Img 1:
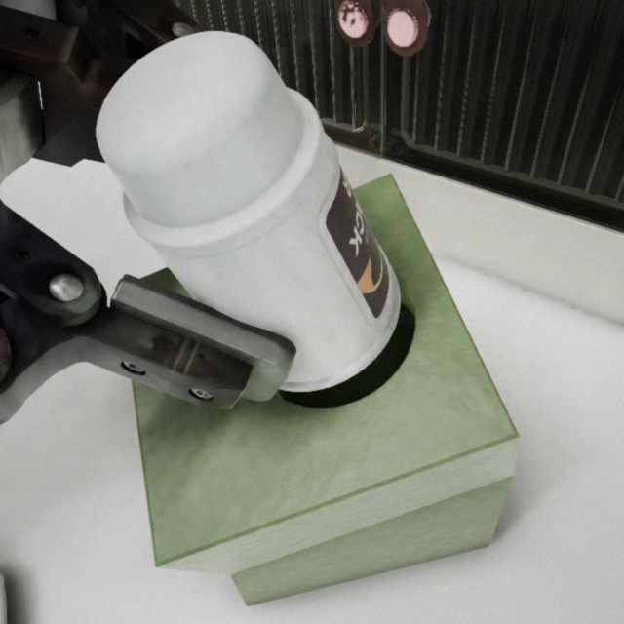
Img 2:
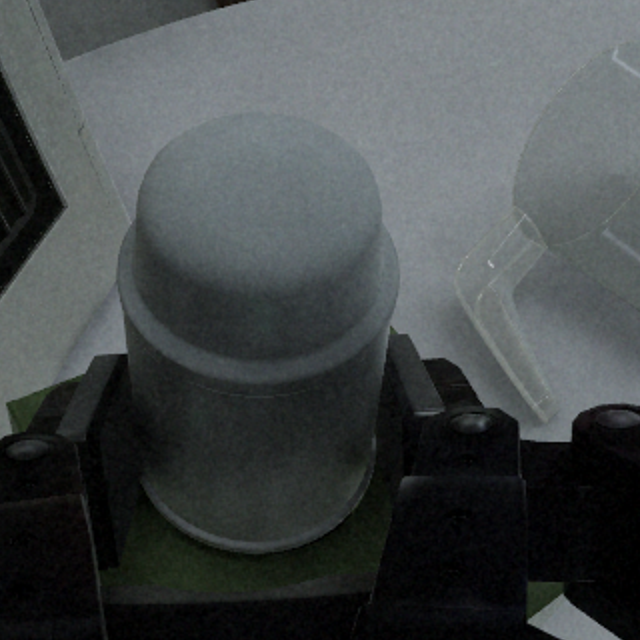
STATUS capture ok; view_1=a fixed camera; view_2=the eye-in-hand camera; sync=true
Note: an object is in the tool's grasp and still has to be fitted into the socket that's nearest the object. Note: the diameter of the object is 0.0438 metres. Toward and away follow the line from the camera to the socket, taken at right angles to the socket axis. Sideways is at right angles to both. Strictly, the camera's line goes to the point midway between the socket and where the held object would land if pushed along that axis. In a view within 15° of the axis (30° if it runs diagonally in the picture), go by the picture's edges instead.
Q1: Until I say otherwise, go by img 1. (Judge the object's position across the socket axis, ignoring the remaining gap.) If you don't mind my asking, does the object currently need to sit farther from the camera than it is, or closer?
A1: closer
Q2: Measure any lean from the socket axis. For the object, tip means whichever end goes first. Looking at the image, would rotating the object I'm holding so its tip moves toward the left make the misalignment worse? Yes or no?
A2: No
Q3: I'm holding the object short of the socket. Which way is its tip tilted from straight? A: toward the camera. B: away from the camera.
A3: A
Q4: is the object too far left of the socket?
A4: yes
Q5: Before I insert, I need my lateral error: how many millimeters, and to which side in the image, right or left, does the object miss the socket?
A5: 1 mm, left
